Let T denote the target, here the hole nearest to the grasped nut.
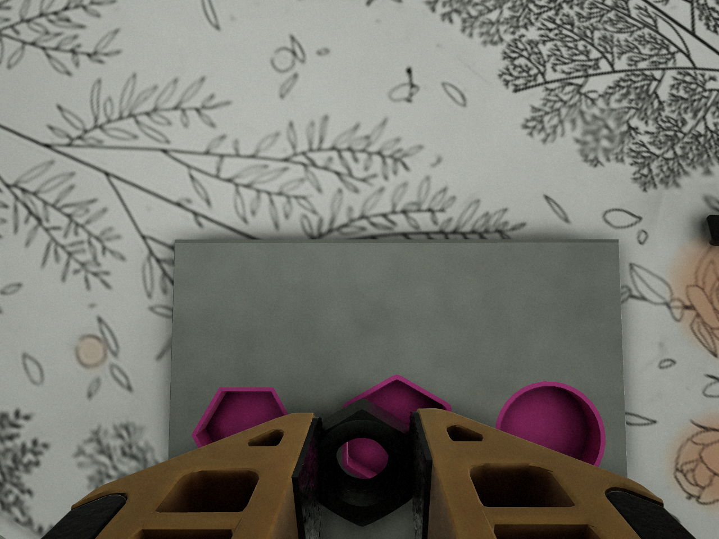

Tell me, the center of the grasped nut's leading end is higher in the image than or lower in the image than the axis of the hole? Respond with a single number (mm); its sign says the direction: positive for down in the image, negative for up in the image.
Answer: 0.1
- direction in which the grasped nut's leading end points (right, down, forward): [0.02, 0.03, 1.00]
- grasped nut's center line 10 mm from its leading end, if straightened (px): (362, 465)
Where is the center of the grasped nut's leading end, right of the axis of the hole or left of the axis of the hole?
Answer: left
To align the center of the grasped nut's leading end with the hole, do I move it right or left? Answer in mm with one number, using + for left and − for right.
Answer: -7.0
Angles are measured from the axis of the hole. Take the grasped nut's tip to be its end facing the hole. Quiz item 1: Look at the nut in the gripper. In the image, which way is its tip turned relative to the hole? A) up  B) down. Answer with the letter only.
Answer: A
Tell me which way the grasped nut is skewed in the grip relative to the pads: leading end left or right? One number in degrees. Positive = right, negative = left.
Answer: -0.4
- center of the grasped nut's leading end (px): (362, 450)
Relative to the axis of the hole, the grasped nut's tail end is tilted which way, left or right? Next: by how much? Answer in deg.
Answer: 0.1 degrees right
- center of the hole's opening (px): (397, 436)
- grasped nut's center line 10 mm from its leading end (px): (362, 468)
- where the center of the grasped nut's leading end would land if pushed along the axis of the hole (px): (363, 436)
